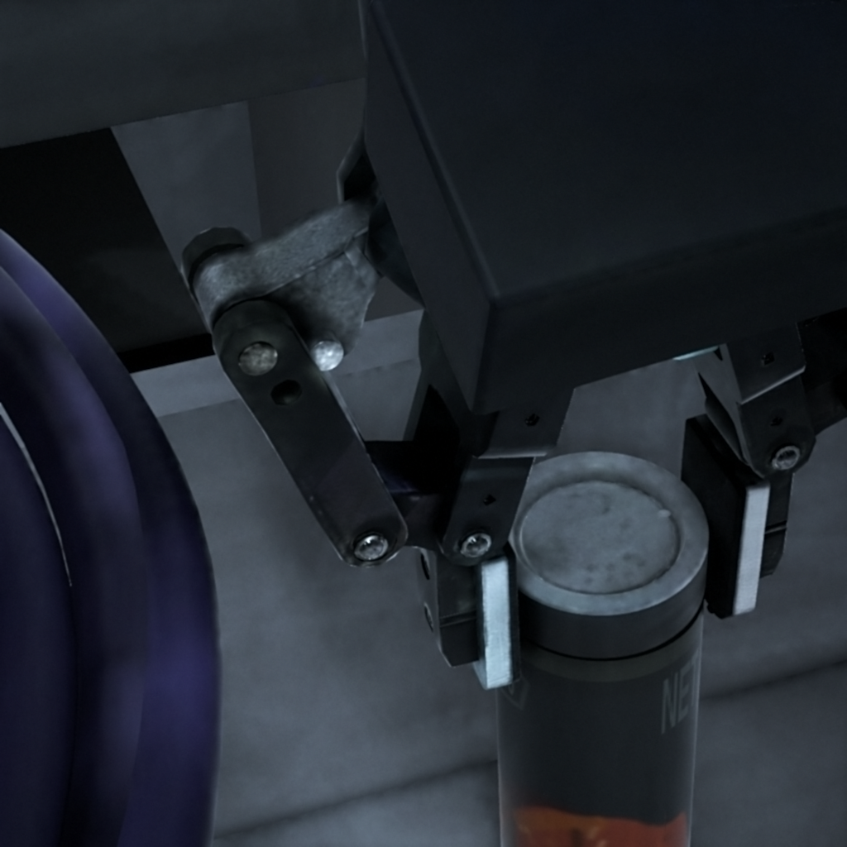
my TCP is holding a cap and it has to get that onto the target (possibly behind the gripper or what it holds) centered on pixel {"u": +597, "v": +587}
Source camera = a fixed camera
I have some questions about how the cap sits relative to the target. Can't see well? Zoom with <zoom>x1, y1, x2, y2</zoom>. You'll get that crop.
<zoom>390, 437, 800, 847</zoom>
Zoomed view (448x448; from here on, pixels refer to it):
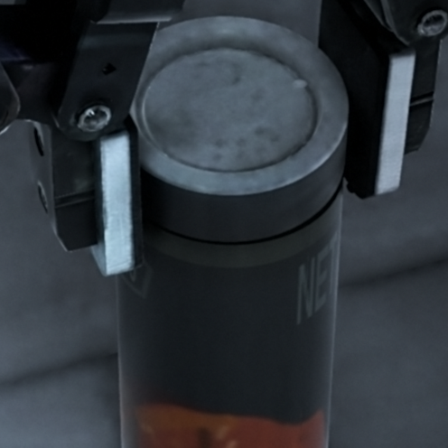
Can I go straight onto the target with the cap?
Not yet. Tilt the cap's upper end 6.7° away from the camera, pivoting on its bottom. Shift the cap 2.9 mm away from the camera. Then guide it straight on.
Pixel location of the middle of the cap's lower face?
(226, 150)
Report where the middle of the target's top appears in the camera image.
(227, 164)
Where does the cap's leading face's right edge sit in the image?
(345, 154)
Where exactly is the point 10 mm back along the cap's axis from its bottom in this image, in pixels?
(227, 110)
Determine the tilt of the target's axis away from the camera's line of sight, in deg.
48.1°
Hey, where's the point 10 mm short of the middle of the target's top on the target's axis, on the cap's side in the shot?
(228, 120)
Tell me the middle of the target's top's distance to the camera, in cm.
35.8 cm
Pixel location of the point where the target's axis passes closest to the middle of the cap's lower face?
(228, 139)
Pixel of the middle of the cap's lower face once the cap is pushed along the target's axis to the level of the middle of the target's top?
(225, 175)
